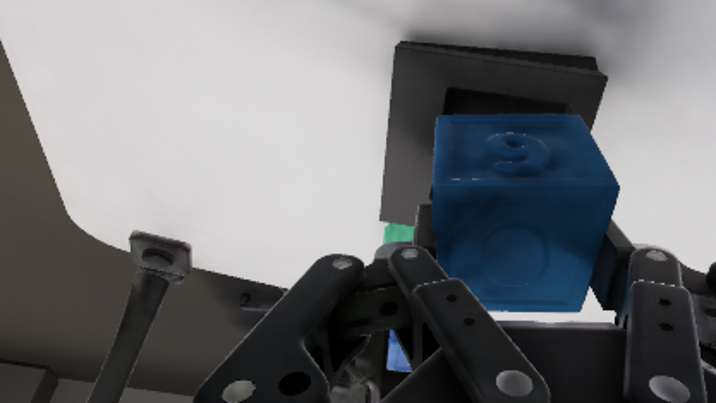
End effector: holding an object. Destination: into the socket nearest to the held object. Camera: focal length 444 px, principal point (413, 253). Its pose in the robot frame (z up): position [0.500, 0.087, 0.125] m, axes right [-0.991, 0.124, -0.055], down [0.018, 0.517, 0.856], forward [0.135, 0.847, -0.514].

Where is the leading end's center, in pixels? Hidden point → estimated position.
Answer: (500, 175)

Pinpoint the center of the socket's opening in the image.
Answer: (495, 156)

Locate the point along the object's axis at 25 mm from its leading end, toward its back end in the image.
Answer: (506, 208)

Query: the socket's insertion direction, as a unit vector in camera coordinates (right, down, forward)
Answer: [0.11, -0.50, 0.86]

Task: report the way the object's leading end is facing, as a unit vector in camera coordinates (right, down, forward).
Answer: [0.06, -0.64, 0.77]

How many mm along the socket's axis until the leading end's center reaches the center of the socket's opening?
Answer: Hard to tell at this size: probably 14 to 37 mm. A closer look would help.

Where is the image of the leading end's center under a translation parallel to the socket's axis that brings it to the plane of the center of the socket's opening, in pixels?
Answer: (497, 155)

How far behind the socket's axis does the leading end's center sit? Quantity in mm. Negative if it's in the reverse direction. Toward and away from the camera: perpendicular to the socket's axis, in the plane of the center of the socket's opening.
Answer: -0.2

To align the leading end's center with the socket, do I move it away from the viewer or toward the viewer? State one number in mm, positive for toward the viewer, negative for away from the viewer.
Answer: -0.2

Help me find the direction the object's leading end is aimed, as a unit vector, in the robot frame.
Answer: [0.04, 0.33, -0.94]

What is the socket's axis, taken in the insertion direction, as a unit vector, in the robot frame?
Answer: [0.00, 0.48, -0.88]

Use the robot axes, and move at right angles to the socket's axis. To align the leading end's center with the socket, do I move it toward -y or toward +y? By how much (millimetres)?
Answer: +y, 0.2 mm

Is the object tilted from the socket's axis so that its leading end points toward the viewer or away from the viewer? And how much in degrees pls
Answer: Toward, 9.9°

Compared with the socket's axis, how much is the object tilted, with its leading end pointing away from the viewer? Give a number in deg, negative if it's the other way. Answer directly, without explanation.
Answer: -9.9

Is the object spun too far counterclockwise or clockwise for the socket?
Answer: Counterclockwise

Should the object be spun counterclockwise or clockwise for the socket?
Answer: Clockwise

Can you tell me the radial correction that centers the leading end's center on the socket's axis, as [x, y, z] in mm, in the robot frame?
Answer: [0.5, 0.2, 0.1]
